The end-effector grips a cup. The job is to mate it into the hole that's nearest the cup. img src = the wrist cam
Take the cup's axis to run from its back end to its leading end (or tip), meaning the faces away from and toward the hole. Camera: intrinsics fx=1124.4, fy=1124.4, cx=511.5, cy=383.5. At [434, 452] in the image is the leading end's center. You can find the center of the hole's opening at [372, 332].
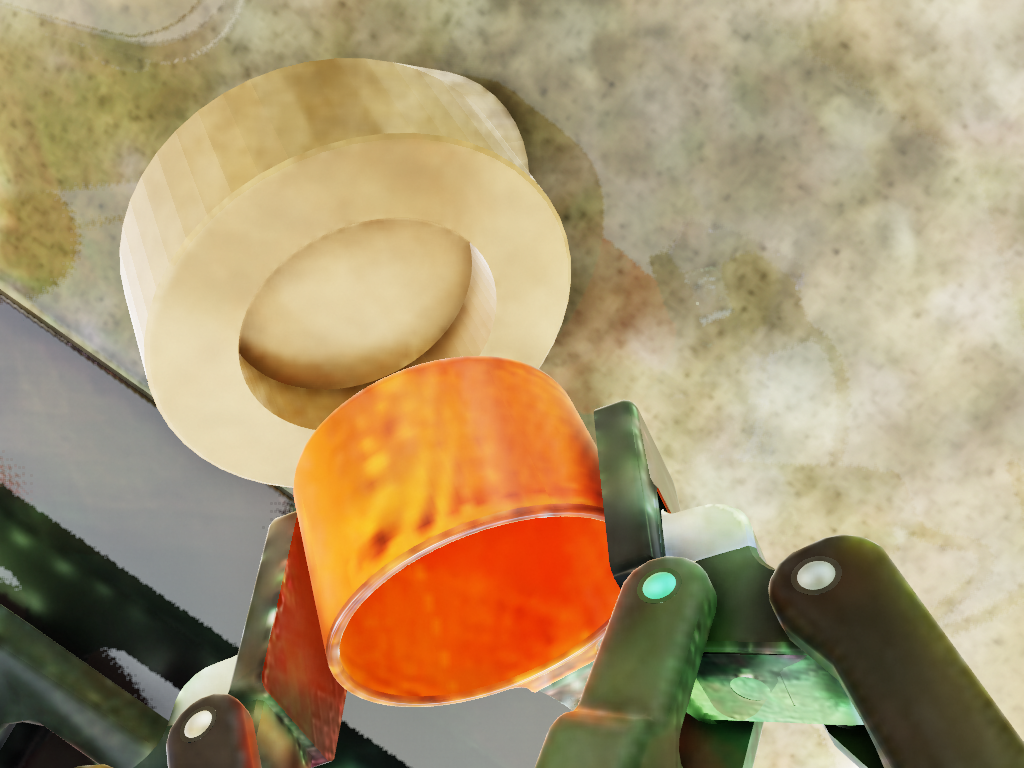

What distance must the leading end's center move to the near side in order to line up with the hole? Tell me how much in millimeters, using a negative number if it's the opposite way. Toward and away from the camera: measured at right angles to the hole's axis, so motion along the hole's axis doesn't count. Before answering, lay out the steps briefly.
Leading end at [434, 452], hole at [372, 332]
Gap along the axis ≈ 35.2 mm
Pushed straight in, it lands at [374, 330]
Its miss has a component of 1.3 px to the near side
Scale that way ≈ 3.8 px/mm
Offset = 1.3 / 3.8 = 0.3 mm
Answer: -0.3
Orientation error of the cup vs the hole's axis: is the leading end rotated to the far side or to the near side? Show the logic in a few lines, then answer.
Leading end at [434, 452]
30 mm back along its center line: [487, 595]
If it were straight, that would be at [499, 582]
The difference has a component of 6.9 px to the far side
At about 3.54 px/mm, that's 6.9 / 3.54 = 1.9 mm
Its back end leans asin(1.9 / 30) = 4° that way, so its leading end points to the near side
Answer: Near side
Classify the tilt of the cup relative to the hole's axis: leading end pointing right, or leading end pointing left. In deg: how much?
Right, 5°
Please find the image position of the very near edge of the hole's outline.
[324, 234]
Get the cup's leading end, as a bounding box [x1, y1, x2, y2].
[293, 349, 567, 539]
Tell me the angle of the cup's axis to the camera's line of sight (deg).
53°
